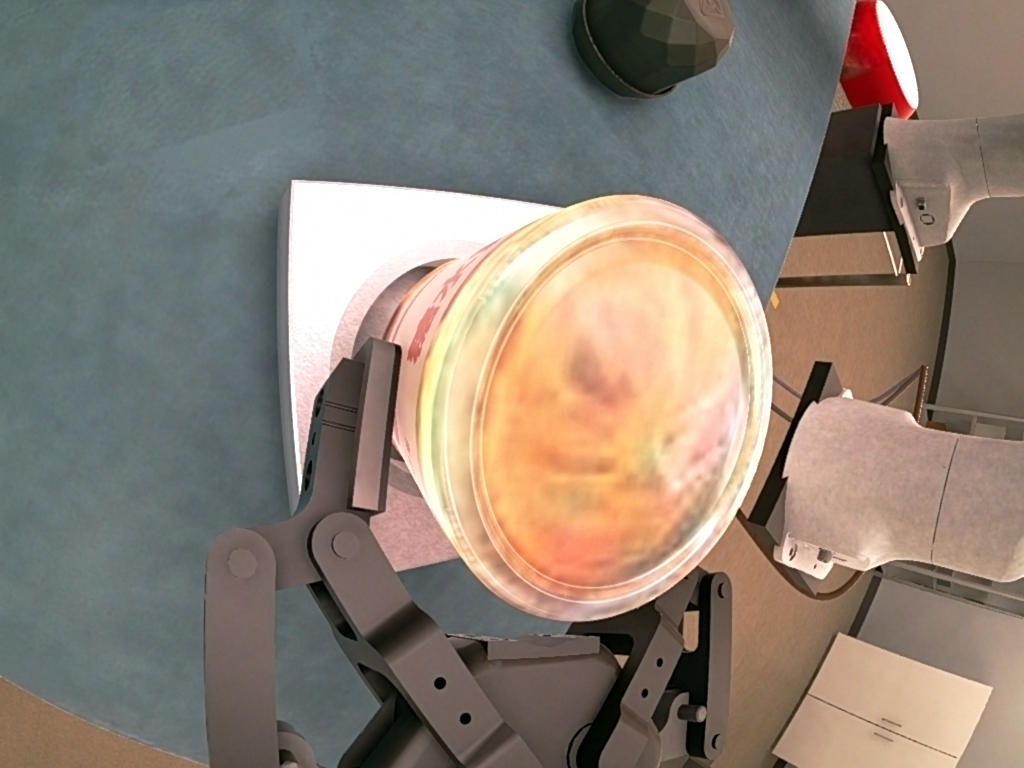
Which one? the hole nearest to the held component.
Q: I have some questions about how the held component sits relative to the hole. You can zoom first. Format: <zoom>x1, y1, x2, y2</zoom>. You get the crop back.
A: <zoom>230, 0, 780, 550</zoom>
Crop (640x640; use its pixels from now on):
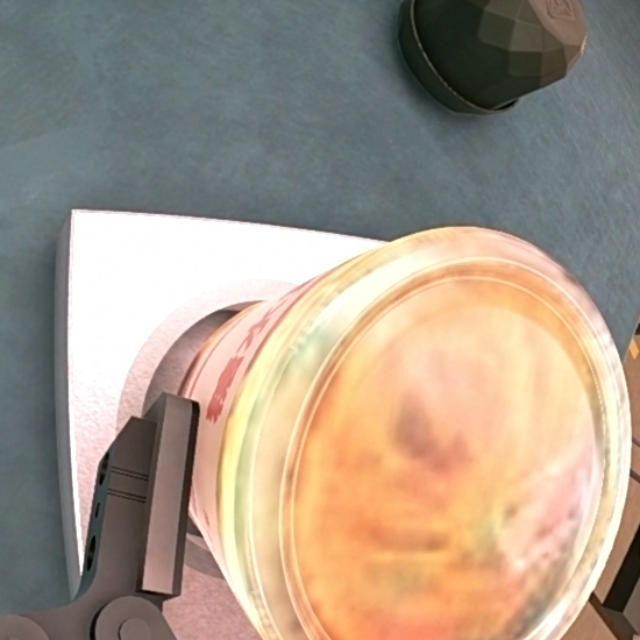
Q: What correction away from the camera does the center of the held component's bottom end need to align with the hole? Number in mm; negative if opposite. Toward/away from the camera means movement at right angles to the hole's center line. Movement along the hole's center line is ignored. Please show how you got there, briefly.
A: Leading end at (307, 436), hole at (268, 432)
Gap along the axis ≈ 36.8 mm
Pushed straight in, it lands at (248, 426)
Its miss has a component of 21.0 px nearer to the camera
Scale that way ≈ 2.83 px/mm
Offset = 21.0 / 2.83 = 7.4 mm
Final answer: 7.4
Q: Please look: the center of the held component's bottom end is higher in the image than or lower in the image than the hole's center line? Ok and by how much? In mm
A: higher, 0.7 mm
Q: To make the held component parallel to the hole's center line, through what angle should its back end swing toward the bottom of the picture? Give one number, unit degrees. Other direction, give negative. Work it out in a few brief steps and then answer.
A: Leading end at (307, 436)
50 mm back along its center line: (424, 472)
If it were straight, that would be at (437, 459)
The difference has a component of 15.7 px toward the bottom of the picture
At about 5.23 px/mm, that's 15.7 / 5.23 = 3.0 mm
Its back end leans asin(3.0 / 50) = 3° that way, so its leading end points toward the top of the picture
Final answer: -3
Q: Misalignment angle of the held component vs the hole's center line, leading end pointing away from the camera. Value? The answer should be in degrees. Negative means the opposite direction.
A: 3
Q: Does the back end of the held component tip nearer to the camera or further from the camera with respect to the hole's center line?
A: nearer
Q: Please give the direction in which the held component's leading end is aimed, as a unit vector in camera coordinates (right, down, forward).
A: [-0.48, -0.15, 0.87]
